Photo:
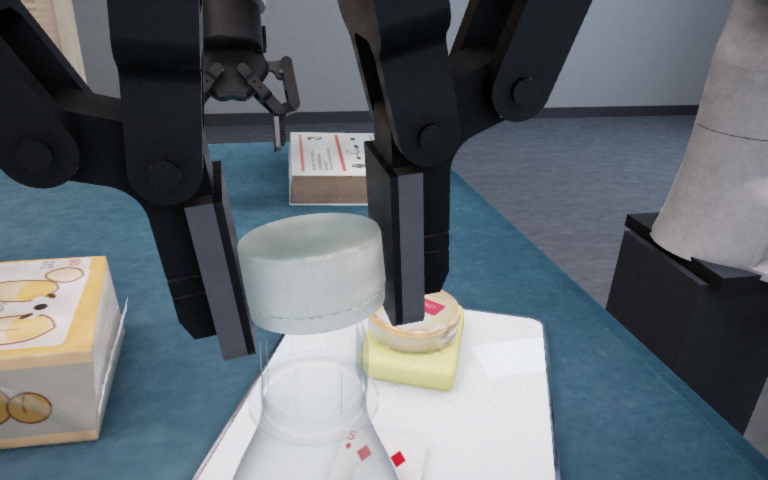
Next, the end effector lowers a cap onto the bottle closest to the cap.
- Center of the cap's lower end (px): (318, 302)
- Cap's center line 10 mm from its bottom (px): (312, 261)
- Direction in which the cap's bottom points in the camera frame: [0.09, 0.94, 0.33]
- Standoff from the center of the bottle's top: 7.4 mm
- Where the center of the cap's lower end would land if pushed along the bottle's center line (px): (318, 329)
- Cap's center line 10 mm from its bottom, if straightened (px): (317, 263)
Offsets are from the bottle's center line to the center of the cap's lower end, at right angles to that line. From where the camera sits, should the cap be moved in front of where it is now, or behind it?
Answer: in front
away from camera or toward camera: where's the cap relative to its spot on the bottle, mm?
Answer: away from camera, 2.5 mm
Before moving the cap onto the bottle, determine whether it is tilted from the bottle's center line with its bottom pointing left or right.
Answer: Right
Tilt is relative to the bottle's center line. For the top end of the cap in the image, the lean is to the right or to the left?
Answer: left
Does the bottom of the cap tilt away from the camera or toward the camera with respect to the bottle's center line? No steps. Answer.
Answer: Toward
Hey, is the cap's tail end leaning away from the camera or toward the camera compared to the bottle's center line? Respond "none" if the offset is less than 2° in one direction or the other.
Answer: Away
